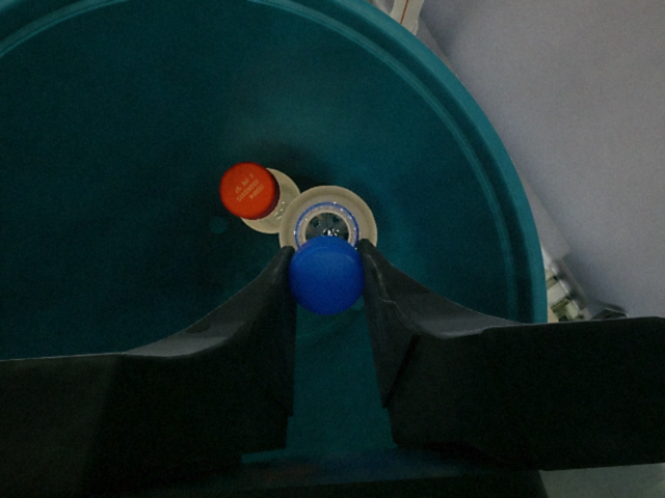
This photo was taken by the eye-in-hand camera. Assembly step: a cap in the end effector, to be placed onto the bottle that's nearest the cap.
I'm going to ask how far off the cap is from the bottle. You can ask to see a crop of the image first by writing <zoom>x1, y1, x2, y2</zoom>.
<zoom>200, 170, 440, 410</zoom>
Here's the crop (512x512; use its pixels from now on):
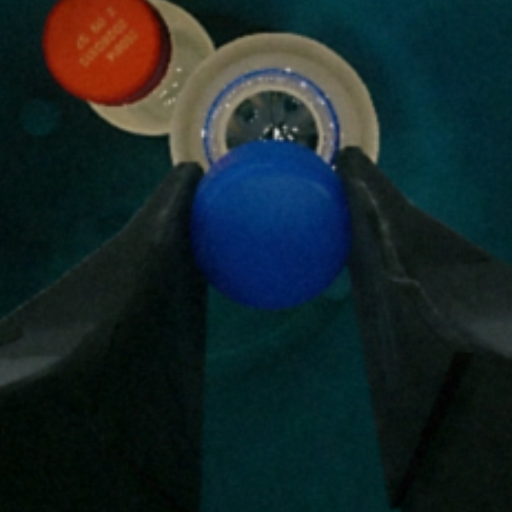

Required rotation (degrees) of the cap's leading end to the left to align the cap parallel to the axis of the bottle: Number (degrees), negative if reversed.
-2

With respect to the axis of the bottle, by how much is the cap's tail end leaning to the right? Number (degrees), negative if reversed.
+2
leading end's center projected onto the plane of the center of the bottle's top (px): (271, 211)
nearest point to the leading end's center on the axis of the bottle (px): (270, 136)

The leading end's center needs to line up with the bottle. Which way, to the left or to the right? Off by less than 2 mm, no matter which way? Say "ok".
ok

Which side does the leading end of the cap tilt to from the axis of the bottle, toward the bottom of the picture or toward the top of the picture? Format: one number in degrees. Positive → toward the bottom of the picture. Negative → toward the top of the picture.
-13
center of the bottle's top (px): (270, 136)

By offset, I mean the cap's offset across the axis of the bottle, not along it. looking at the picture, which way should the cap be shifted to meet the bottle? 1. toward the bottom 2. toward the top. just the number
2

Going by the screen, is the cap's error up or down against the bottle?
The error is down on the screen.
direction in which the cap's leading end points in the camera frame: [-0.04, -0.27, 0.96]
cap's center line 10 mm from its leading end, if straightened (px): (269, 220)
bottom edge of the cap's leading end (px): (270, 285)

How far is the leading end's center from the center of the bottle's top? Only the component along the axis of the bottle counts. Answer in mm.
Hard to tell when looking along the axis: probably 0 to 15 mm. A side view would help.
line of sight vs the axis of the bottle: 1°
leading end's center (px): (270, 214)
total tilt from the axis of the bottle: 14°
